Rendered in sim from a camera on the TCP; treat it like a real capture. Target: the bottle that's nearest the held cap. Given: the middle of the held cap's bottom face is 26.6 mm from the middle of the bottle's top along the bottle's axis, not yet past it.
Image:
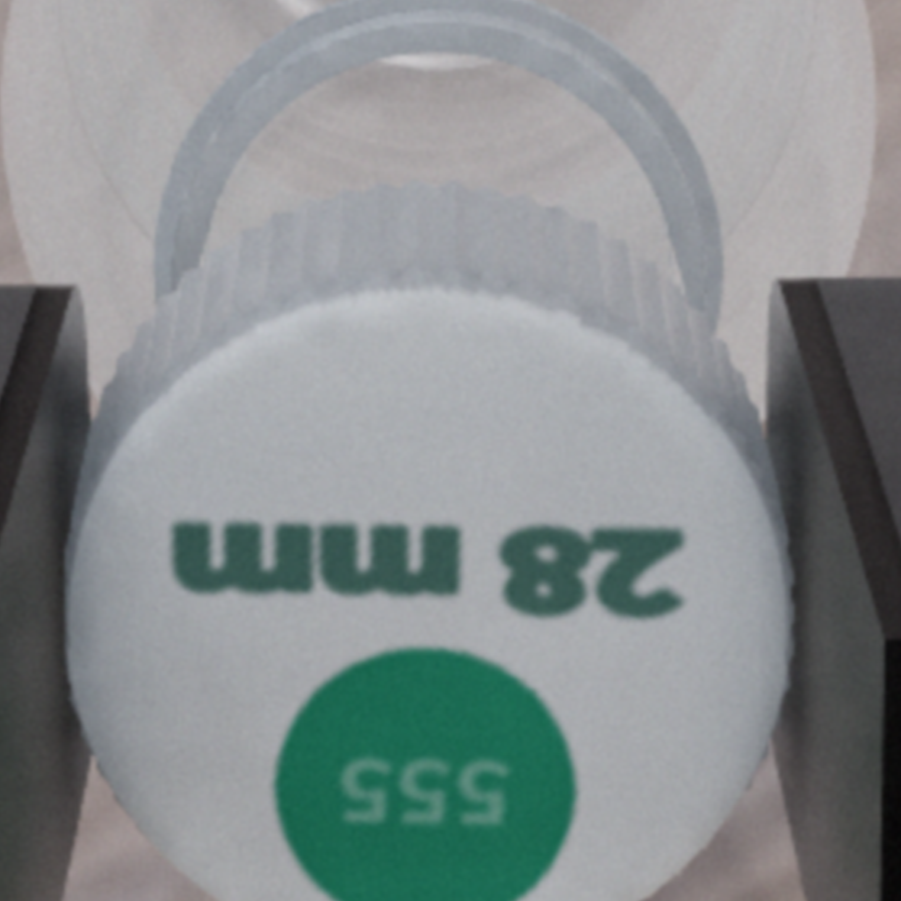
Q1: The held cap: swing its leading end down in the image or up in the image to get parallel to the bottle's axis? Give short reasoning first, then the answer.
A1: Leading end at (426, 514)
10 mm back along its center line: (426, 598)
If it were straight, that would be at (426, 580)
The difference has a component of 18.4 px down in the image
At about 23.41 px/mm, that's 18.4 / 23.41 = 0.8 mm
Its tail end leans asin(0.8 / 10) = 5° that way, so its leading end points up in the image
So: down

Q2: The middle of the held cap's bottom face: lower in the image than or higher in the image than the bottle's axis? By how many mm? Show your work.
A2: Leading end at (426, 514), bottle at (438, 341)
Gap along the axis ≈ 26.6 mm
Pushed straight on, it lands at (425, 373)
Its miss has a component of 31.4 px down in the image
Scale that way ≈ 18.98 px/mm
Offset = 31.4 / 18.98 = 1.7 mm
So: lower, 1.7 mm
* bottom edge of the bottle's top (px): (437, 590)
